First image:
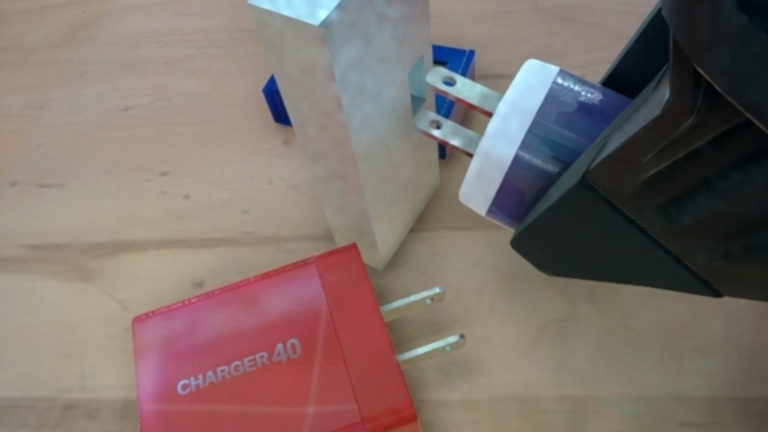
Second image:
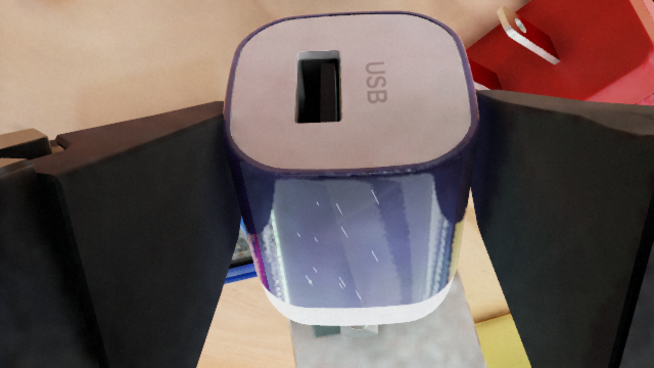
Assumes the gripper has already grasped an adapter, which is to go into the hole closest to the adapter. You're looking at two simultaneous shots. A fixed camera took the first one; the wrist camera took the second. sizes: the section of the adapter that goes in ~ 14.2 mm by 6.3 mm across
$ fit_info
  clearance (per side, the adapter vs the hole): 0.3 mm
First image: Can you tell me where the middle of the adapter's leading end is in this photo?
(422, 97)
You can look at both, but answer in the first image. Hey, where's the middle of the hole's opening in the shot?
(418, 87)
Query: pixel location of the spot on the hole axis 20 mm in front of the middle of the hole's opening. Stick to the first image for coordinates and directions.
(498, 115)
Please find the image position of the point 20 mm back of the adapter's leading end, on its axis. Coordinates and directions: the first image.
(506, 137)
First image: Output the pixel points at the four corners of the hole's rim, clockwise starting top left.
(423, 52), (427, 99), (412, 119), (407, 73)
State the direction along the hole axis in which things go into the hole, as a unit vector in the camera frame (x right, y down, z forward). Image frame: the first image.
[-0.85, -0.39, 0.36]
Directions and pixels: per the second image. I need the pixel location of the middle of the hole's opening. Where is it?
(325, 296)
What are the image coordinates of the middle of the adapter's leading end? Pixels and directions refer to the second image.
(358, 302)
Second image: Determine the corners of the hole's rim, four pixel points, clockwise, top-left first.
(300, 262), (336, 257), (351, 331), (313, 338)
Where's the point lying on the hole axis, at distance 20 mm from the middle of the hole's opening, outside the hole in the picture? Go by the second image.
(327, 252)
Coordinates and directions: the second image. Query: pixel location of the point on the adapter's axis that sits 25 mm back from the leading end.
(354, 215)
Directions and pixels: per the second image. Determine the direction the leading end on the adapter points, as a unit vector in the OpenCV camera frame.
[0.06, 0.65, 0.76]
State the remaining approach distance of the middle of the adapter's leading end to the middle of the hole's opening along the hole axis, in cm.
0.4 cm
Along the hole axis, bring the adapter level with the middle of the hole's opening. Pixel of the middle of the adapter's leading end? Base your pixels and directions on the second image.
(357, 309)
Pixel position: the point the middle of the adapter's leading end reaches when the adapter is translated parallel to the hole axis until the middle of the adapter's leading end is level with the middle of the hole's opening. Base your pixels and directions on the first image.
(405, 91)
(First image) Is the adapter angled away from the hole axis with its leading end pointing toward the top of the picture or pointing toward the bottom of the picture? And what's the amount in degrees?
5° up
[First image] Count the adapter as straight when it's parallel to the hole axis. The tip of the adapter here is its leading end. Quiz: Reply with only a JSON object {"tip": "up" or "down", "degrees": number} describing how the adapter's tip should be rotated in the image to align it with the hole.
{"tip": "down", "degrees": 5}
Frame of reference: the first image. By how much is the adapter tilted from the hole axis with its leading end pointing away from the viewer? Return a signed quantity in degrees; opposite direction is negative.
-11
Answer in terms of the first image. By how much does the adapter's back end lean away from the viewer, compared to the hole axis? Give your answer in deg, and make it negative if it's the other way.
11
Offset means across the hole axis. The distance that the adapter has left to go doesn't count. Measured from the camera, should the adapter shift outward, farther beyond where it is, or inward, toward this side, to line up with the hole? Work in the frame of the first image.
Outward
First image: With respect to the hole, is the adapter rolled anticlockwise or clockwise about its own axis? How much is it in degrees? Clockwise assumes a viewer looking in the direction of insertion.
10° clockwise
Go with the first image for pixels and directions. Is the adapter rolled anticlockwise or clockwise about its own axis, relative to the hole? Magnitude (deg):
10° clockwise
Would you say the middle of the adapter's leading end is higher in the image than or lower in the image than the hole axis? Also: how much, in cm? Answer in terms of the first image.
0.2 cm lower
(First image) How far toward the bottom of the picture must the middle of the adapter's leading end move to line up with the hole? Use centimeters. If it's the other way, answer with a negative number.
-0.2
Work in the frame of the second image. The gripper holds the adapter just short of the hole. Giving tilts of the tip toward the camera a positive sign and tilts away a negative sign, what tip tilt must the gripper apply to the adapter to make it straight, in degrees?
-11°
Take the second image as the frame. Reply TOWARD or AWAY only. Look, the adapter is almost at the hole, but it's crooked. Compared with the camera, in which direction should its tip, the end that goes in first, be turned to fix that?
AWAY
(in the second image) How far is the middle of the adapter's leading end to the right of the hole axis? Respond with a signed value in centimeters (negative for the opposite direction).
0.6
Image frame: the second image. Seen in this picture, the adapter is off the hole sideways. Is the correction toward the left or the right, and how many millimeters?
Toward the left, 6 mm
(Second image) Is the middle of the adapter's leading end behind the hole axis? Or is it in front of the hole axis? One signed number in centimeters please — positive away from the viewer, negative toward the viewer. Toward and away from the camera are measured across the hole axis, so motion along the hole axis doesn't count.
-0.2
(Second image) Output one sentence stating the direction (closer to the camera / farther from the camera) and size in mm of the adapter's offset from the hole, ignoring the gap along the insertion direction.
The adapter is 2 mm closer to the camera.
